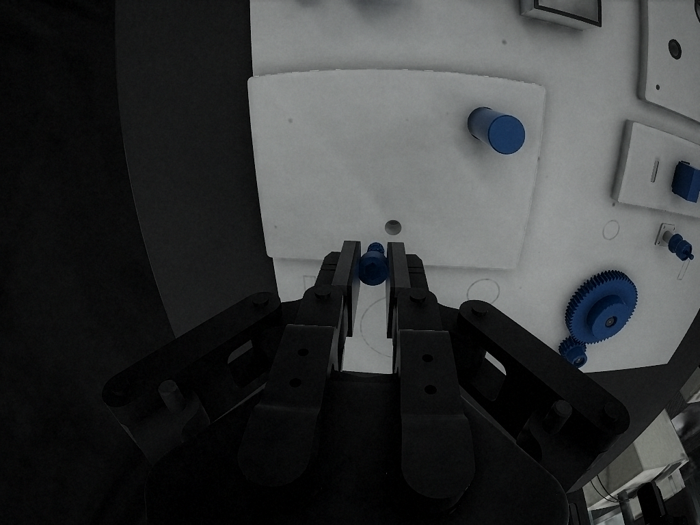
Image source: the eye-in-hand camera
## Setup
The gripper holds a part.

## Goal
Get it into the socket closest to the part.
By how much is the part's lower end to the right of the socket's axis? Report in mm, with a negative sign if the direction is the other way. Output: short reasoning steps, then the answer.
Leading end at [376, 250], socket at [393, 227]
Gap along the axis ≈ 24.4 mm
Pushed straight in, it lands at [378, 229]
Its miss has a component of 14.2 px to the left
Scale that way ≈ 1.84 px/mm
Offset = 14.2 / 1.84 = 7.7 mm
So: -7.7
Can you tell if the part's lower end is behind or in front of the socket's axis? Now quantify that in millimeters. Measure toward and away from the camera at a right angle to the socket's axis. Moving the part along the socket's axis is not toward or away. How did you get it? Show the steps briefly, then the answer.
Leading end at [376, 250], socket at [393, 227]
Gap along the axis ≈ 24.4 mm
Pushed straight in, it lands at [378, 229]
Its miss has a component of 2.6 px away from the viewer
Scale that way ≈ 1.67 px/mm
Offset = 2.6 / 1.67 = 1.6 mm
So: behind, 1.6 mm
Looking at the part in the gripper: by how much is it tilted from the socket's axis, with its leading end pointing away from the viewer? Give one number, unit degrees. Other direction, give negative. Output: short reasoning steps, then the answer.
If it were straight, the part would be seen about 28° from end-on
It's seen about 18° from end-on
Its back end leans 28 - 18 = 10° toward the viewer, so its leading end points away from the viewer
So: 10
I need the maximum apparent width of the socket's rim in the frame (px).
16 px
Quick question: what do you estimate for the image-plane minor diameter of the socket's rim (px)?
15 px
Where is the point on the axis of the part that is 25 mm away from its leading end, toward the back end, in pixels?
[372, 268]
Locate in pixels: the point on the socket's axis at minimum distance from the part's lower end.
[392, 248]
